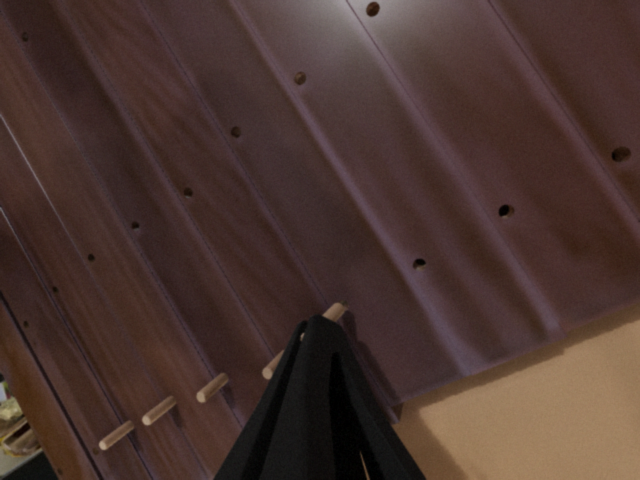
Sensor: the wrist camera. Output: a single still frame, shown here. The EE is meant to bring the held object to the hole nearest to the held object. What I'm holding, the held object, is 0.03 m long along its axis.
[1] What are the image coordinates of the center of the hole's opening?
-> (343, 305)
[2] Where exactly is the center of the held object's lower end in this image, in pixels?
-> (339, 308)
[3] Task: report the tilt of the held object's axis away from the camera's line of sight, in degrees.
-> 34.0°
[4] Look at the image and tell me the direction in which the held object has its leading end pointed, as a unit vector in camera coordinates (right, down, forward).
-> [0.44, -0.23, 0.87]
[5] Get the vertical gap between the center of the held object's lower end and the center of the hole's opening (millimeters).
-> 8.2 mm
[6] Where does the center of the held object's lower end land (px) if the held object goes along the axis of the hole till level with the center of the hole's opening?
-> (344, 302)
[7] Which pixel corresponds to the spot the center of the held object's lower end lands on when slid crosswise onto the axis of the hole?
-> (338, 311)
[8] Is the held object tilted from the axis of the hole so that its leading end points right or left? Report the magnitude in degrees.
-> right, 7.4°
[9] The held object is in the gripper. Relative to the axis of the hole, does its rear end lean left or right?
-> left
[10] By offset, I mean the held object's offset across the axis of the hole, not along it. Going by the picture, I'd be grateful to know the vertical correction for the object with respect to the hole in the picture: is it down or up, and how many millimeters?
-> Down, 1.5 mm
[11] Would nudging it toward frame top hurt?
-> Yes
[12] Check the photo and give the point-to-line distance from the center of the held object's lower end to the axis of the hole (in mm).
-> 1.6 mm
